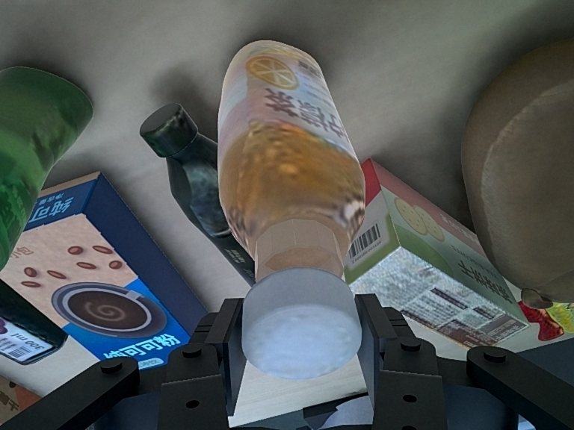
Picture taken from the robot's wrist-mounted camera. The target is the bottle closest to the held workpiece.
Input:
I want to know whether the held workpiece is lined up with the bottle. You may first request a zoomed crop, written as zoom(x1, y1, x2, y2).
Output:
zoom(200, 200, 380, 380)
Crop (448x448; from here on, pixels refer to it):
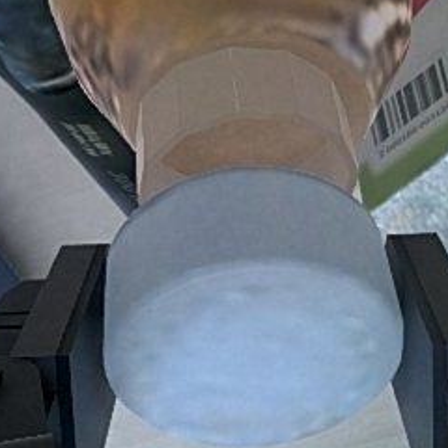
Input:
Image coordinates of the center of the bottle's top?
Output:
(248, 188)
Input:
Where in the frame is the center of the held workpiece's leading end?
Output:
(244, 264)
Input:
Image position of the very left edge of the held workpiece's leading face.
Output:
(106, 280)
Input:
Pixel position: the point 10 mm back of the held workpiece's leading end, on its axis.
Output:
(250, 321)
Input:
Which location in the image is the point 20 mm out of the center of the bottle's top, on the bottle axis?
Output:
(262, 301)
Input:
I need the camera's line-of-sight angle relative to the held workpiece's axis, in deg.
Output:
48
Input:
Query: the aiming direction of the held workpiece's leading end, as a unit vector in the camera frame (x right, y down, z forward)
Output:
[-0.06, -0.59, 0.81]
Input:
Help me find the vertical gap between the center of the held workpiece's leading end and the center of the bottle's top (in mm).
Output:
14
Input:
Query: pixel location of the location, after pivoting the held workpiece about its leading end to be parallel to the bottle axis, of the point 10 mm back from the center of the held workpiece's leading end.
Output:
(251, 326)
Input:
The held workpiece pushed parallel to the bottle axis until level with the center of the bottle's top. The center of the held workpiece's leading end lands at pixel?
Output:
(236, 189)
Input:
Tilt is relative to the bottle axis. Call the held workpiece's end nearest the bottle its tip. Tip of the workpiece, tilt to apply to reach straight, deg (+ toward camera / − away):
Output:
5°
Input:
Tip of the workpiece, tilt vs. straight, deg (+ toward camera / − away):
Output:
-5°
